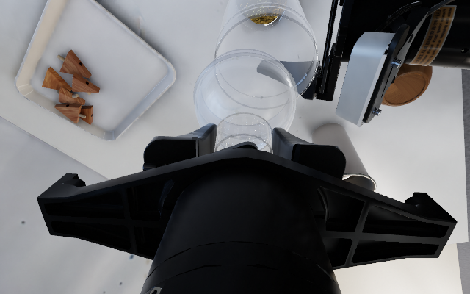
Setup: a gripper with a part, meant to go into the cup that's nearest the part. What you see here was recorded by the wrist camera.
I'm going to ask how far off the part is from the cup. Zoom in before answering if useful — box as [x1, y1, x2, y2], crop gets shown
[130, 0, 350, 220]
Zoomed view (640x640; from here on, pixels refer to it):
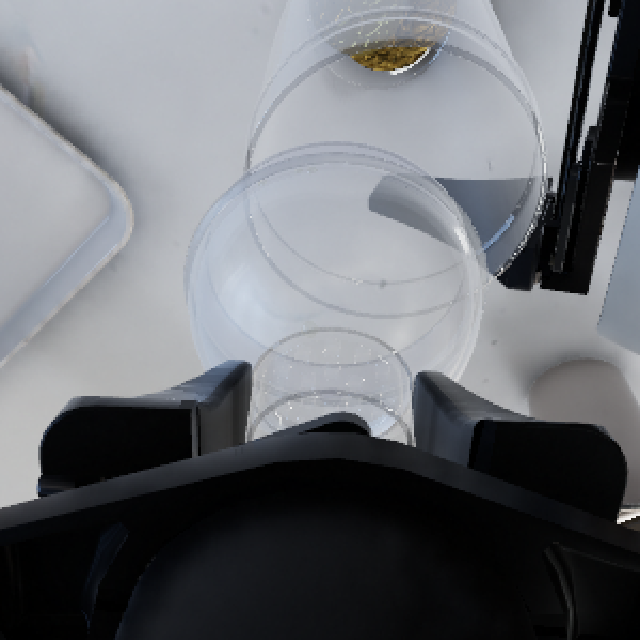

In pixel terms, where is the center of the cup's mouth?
[392, 200]

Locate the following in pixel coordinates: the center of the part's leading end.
[335, 268]

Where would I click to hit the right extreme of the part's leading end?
[467, 264]

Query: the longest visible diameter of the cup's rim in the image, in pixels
295 px

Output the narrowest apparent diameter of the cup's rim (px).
262 px

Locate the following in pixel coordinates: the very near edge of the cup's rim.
[395, 45]

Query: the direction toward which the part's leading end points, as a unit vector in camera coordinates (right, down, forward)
[0.05, -0.72, 0.69]

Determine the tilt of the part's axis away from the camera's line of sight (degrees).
34 degrees

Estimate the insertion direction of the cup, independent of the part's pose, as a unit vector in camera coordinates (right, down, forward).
[0.05, -0.74, 0.67]

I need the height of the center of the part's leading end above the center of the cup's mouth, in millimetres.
2.4 mm

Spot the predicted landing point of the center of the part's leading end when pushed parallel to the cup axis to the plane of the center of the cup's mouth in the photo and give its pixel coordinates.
[335, 263]

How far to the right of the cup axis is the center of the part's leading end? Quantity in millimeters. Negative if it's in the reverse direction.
-16.8

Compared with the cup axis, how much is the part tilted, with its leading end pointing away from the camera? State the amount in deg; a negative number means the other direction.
+1

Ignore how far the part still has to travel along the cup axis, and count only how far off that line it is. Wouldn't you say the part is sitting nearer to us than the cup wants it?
No
